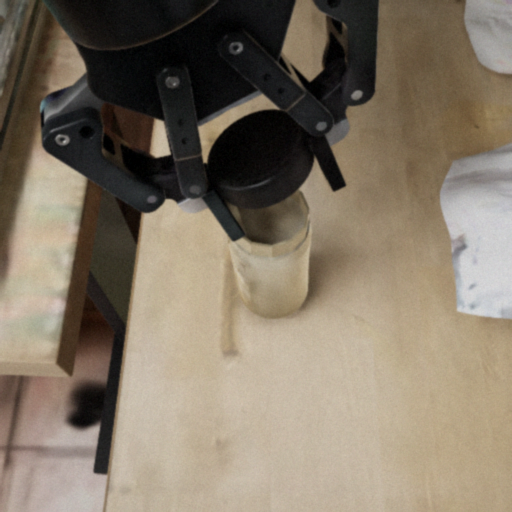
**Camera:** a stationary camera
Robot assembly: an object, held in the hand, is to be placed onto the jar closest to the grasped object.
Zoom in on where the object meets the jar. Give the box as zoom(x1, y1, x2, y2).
zoom(180, 110, 390, 320)
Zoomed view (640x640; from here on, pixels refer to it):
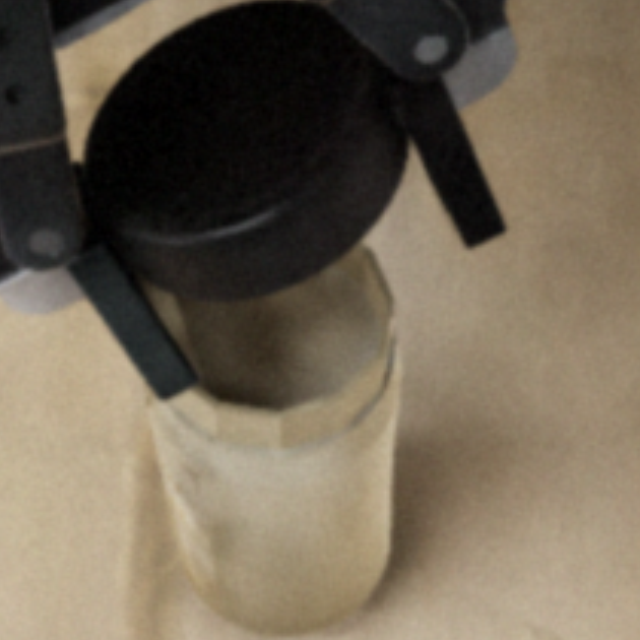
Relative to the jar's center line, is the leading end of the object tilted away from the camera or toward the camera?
toward
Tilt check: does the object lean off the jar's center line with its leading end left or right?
right
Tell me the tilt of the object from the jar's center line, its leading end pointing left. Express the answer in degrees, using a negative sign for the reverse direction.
-20
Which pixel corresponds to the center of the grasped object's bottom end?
(262, 179)
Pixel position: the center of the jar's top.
(270, 310)
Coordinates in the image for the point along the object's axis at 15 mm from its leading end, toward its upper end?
(225, 113)
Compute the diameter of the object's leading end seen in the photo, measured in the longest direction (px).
313 px
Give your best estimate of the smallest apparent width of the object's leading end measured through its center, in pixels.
209 px
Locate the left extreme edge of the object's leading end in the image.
(120, 222)
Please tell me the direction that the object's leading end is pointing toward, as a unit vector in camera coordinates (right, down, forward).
[0.38, 0.55, 0.74]
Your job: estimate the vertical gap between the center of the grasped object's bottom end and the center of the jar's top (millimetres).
39.1 mm
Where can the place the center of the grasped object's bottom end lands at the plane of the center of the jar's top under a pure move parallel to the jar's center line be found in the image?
(267, 308)
